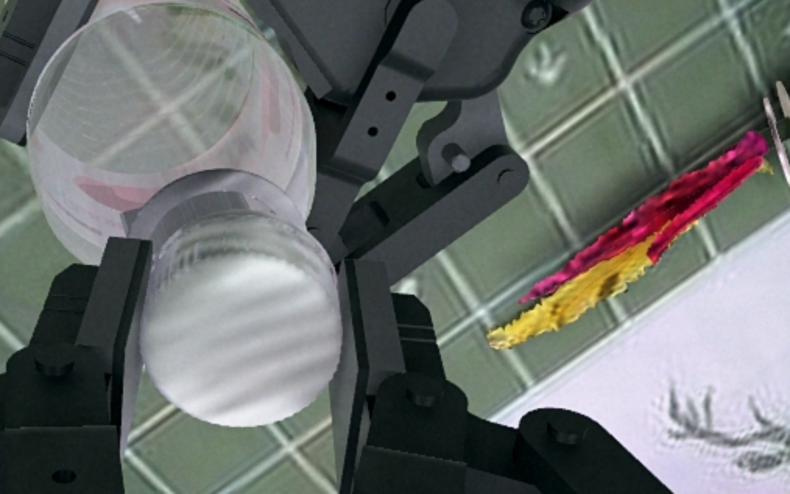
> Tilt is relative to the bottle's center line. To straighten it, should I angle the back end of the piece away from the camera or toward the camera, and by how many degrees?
Away from the camera, 4 degrees
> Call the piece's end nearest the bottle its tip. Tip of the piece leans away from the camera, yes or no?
Yes
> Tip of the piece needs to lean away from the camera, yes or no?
No
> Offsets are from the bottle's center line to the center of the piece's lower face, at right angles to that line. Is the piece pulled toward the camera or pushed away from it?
pulled
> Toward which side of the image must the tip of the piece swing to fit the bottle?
Left
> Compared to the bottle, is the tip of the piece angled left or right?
Right.
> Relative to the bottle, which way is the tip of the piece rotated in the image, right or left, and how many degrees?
Right, 12 degrees
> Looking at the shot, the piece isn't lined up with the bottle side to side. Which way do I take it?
Left
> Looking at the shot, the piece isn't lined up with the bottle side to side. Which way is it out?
Right
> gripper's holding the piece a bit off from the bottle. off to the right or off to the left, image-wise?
to the right
